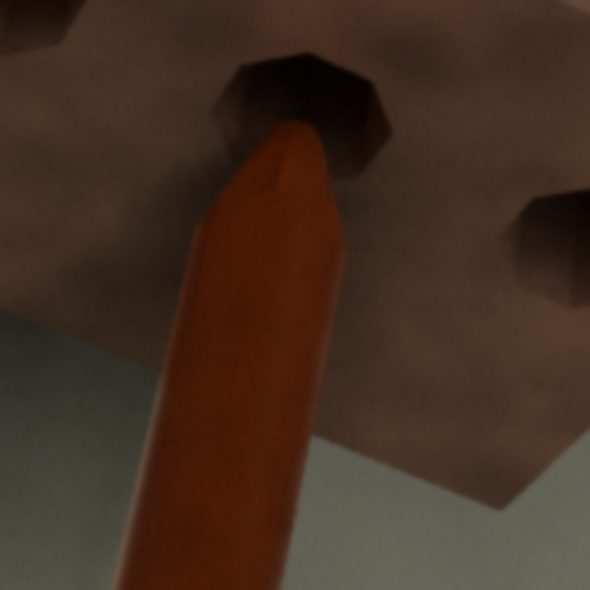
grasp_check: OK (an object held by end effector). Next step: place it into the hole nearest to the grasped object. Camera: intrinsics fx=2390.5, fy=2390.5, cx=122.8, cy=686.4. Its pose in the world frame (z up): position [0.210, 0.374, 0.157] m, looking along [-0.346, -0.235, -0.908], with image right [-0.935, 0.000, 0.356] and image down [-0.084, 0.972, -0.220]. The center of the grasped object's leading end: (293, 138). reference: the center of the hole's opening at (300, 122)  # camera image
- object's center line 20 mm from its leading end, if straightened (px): (239, 476)
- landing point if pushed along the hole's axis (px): (294, 132)

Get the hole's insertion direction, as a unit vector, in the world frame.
[-0.25, -0.94, -0.24]

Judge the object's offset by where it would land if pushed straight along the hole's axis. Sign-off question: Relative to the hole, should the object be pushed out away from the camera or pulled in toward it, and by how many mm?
In toward the camera, 0.7 mm
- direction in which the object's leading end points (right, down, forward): [0.20, -0.88, 0.44]
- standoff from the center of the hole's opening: 0.4 mm

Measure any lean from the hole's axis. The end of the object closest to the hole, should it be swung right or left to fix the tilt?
It should be swung left.

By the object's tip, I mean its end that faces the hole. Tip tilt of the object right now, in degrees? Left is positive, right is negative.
-2.5°

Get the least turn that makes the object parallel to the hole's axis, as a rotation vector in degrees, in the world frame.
[6, -2, 0]

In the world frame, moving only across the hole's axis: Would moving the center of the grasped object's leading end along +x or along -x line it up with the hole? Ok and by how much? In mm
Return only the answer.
0.0 mm

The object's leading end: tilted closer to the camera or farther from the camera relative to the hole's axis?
closer

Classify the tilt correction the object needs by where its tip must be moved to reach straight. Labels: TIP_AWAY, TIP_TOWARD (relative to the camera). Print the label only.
TIP_AWAY
